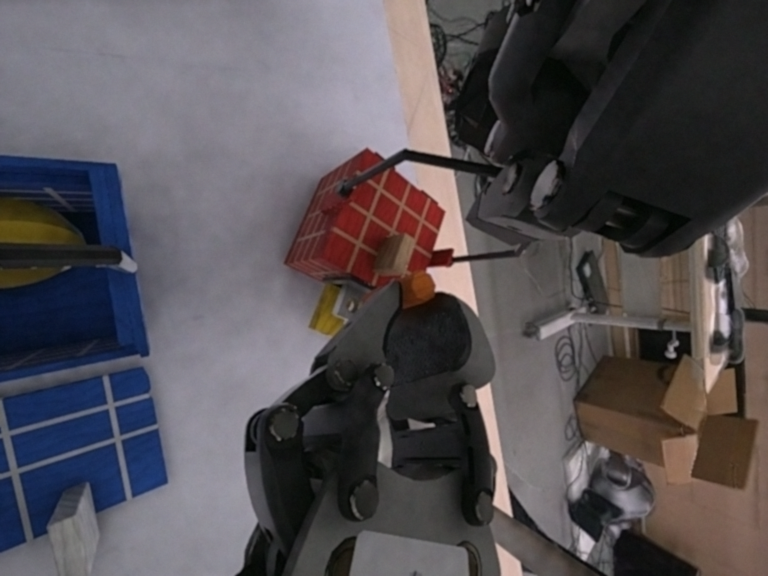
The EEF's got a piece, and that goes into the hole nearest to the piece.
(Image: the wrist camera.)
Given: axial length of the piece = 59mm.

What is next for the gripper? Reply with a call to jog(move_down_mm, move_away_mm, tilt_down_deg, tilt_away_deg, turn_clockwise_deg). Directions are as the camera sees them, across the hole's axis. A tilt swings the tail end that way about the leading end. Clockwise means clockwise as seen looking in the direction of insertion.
jog(-1.0, 1.4, 12, 5, 0)
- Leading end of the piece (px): (360, 308)
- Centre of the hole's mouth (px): (352, 305)
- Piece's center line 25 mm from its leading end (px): (382, 300)
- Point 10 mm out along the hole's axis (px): (361, 306)
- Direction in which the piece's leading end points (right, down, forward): [-0.52, 0.22, 0.83]
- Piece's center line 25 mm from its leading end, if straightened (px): (385, 311)
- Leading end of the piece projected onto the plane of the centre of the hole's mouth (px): (350, 307)
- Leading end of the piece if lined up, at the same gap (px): (362, 306)
